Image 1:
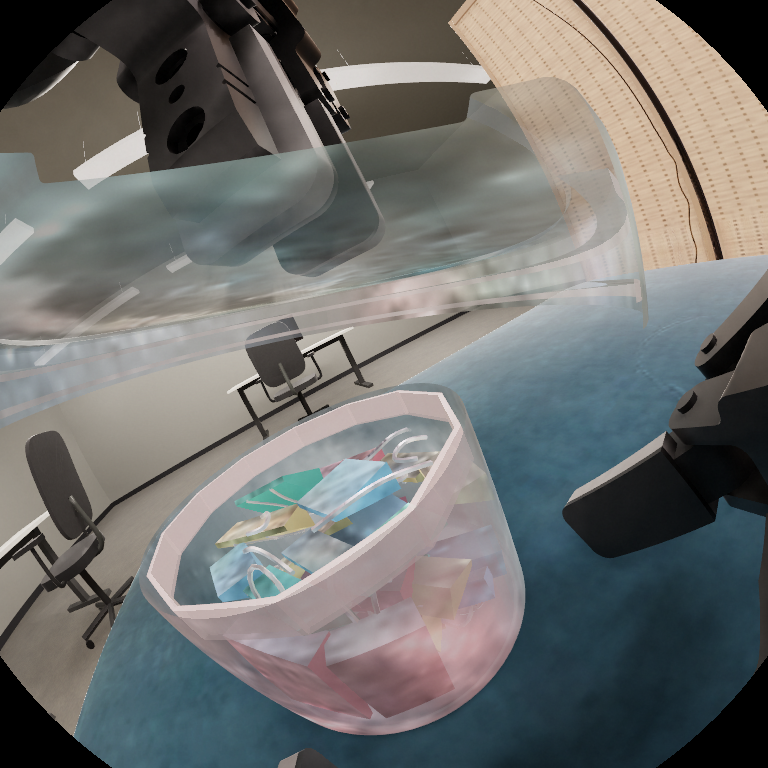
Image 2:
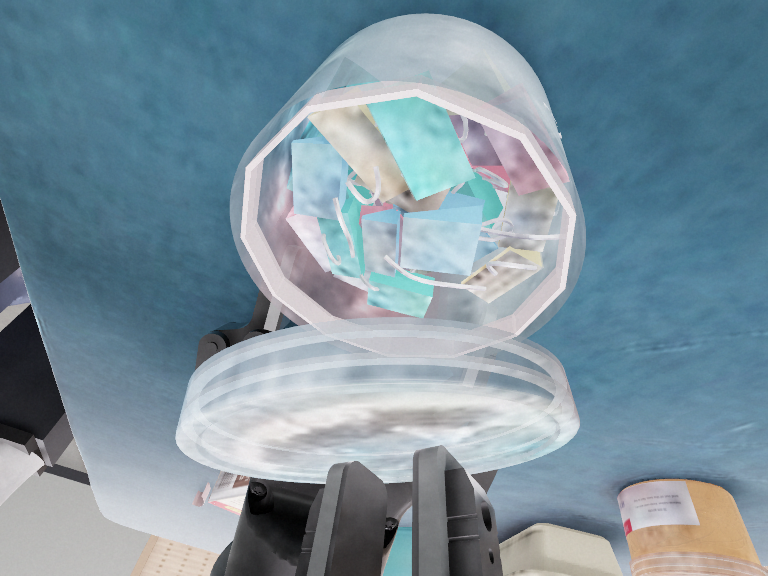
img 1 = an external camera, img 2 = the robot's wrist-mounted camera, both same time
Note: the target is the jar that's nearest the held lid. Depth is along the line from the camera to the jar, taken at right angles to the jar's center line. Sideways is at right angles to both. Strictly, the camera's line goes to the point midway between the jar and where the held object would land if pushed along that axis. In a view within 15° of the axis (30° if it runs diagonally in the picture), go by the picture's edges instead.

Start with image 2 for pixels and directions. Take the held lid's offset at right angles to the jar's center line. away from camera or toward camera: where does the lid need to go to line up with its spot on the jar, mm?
toward camera, 30 mm
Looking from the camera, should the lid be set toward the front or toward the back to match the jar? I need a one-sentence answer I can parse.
It should be set toward the front.
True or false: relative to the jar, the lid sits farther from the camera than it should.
True
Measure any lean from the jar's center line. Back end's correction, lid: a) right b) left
b
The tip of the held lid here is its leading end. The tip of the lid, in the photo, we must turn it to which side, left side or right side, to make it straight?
right
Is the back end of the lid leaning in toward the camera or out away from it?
away
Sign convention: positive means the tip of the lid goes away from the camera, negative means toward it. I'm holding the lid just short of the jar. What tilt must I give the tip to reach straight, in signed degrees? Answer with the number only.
9
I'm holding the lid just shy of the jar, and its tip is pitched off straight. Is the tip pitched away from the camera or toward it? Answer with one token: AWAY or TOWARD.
TOWARD
